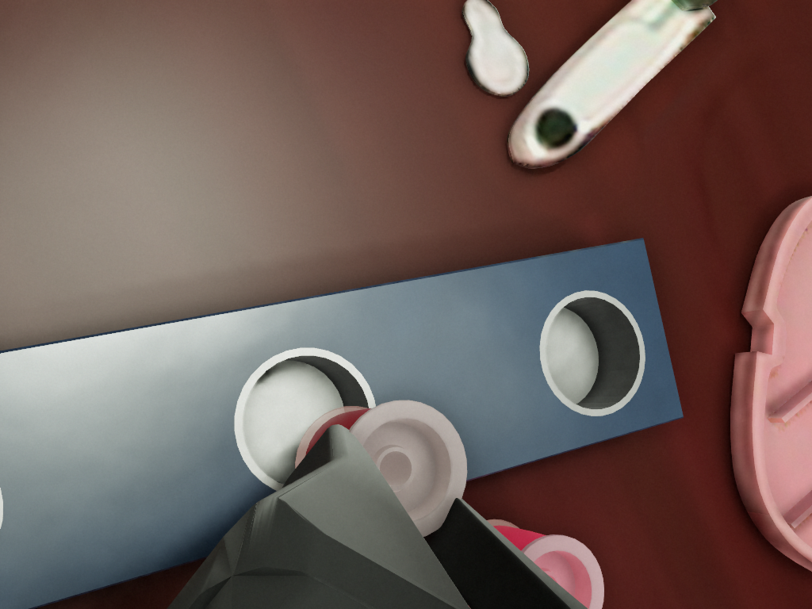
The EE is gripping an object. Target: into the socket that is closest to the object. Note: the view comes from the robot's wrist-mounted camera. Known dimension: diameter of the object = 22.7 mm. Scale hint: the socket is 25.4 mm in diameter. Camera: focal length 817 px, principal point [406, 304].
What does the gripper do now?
Move the object 7.4 mm up in the image and 9.3 mm towards the camera. Then guide it straight in.
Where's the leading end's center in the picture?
[351, 465]
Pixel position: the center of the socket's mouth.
[308, 421]
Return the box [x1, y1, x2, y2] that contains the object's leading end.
[294, 406, 405, 525]
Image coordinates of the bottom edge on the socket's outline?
[299, 488]
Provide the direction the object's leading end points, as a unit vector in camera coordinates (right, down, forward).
[-0.38, 0.15, 0.91]
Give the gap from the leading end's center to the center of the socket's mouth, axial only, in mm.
1.4 mm
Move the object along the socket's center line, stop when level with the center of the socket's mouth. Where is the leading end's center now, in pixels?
[348, 464]
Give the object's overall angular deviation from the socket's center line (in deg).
1.8°
